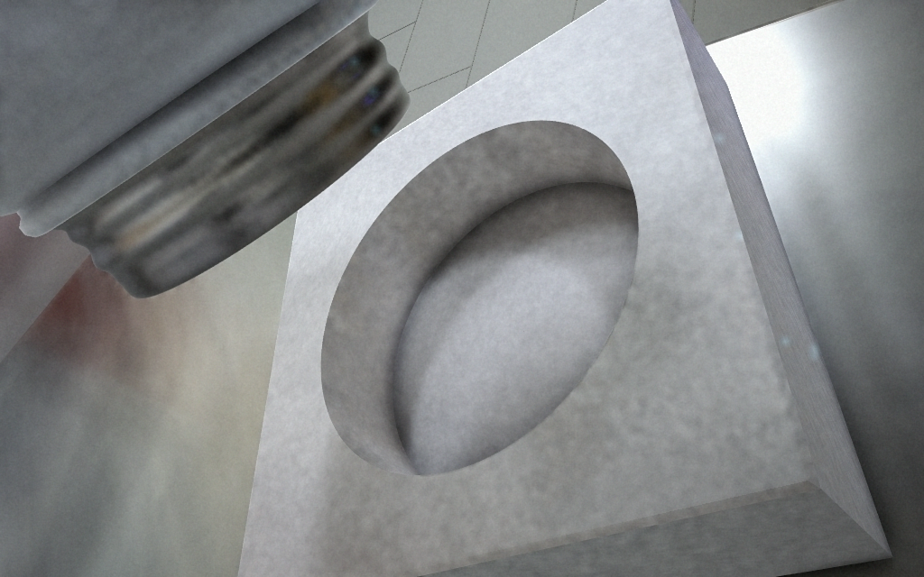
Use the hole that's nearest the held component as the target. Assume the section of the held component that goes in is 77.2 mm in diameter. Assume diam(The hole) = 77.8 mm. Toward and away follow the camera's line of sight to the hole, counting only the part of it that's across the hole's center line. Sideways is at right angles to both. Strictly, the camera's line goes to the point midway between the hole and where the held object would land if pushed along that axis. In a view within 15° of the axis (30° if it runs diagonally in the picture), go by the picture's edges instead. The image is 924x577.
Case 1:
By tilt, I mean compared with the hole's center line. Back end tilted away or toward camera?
away
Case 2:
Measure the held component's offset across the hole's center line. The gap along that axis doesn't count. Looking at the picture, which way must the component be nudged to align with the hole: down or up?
Up
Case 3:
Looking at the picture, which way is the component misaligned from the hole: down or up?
Down
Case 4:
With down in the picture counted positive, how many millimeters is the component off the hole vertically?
6 mm
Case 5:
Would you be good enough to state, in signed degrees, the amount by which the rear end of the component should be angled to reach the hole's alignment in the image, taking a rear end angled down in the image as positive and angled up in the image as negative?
+18°
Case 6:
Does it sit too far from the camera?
Yes.
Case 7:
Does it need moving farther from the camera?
No.
